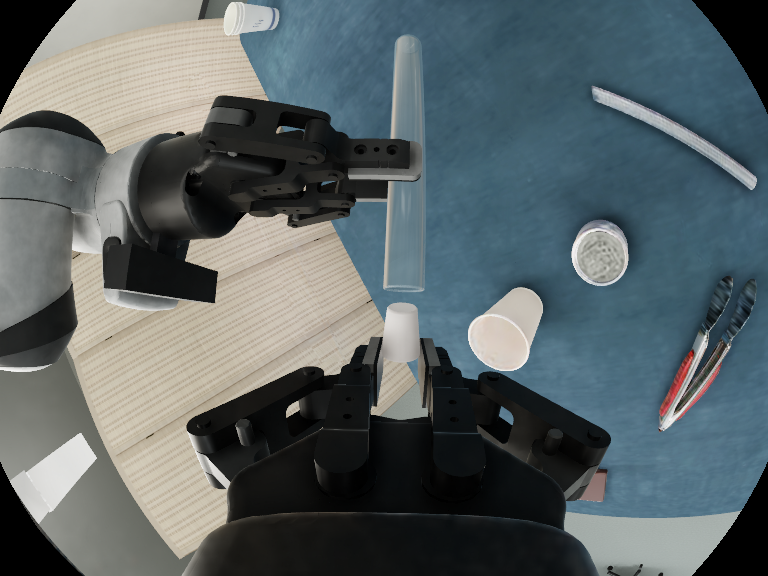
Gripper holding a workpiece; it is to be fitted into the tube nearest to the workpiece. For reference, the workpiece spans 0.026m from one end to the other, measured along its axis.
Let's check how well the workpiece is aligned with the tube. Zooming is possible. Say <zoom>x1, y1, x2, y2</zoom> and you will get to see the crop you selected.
<zoom>360, 270, 470, 380</zoom>
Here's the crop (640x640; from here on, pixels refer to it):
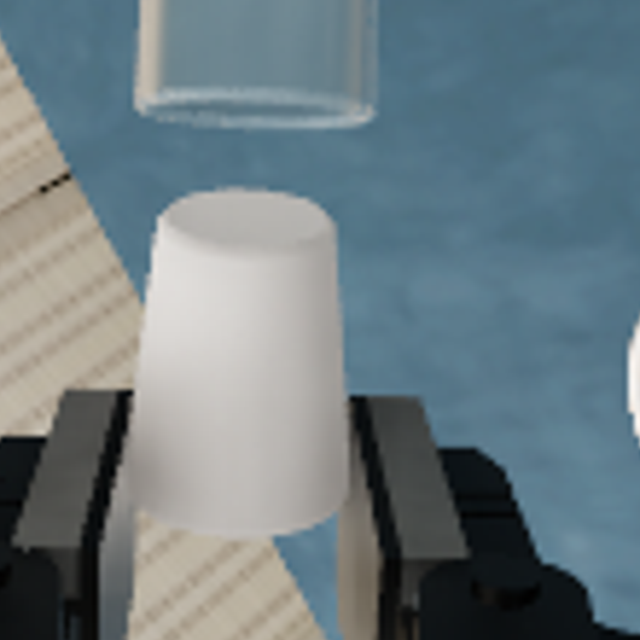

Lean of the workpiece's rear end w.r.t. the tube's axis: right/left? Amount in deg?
0°

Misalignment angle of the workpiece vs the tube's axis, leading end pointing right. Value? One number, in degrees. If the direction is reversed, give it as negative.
0

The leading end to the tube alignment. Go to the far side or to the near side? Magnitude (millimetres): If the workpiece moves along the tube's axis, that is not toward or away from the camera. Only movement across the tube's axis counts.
Hard to tell from this view: probably between 4.0 mm to the near side and 14.0 mm to the far side. A closer look or another angle would help.

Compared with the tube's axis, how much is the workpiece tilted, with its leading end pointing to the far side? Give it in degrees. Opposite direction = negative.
-24

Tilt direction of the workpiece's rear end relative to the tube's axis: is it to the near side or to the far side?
Far side

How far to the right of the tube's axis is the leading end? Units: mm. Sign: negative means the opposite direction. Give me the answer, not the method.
-0.4

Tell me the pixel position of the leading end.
(246, 216)

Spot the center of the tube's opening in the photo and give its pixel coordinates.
(255, 116)

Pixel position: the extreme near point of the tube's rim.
(255, 102)

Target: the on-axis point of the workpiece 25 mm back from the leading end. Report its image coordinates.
(236, 472)

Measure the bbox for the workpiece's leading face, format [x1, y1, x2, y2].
[156, 187, 335, 249]

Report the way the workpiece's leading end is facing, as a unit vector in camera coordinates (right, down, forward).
[0.01, -0.96, -0.28]

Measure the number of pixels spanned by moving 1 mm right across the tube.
11.4

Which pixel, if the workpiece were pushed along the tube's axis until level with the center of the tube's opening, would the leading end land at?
(250, 113)
